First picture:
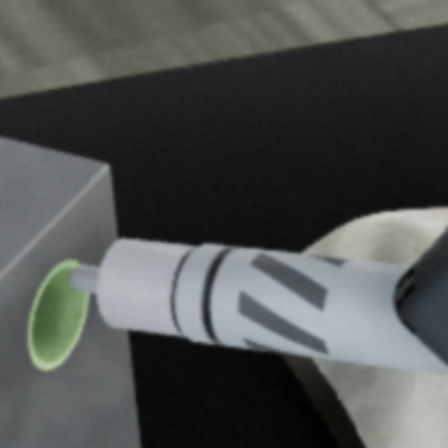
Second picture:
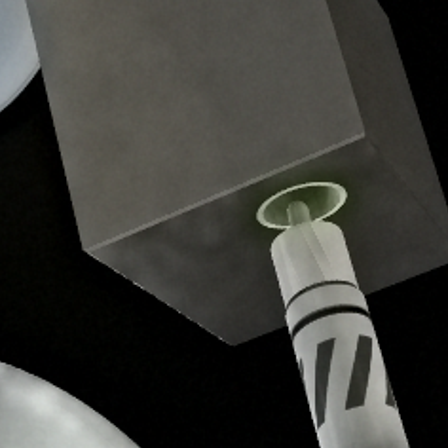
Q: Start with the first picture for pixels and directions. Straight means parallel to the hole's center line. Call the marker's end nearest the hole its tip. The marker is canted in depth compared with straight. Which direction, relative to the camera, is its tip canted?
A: Away from the camera
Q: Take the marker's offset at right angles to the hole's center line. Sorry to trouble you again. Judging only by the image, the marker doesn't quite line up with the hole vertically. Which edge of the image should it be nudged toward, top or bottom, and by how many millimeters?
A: Bottom, 5.0 mm
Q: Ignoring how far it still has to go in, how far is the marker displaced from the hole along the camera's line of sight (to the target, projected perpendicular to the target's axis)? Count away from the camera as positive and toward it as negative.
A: -3.6 mm
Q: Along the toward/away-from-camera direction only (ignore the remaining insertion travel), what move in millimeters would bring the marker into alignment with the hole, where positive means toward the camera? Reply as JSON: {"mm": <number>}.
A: {"mm": -3.6}
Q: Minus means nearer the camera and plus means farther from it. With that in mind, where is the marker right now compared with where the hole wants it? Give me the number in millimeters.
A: -3.6 mm
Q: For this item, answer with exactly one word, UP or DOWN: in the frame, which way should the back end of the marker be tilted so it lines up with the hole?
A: DOWN
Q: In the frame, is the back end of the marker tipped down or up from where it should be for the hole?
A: up
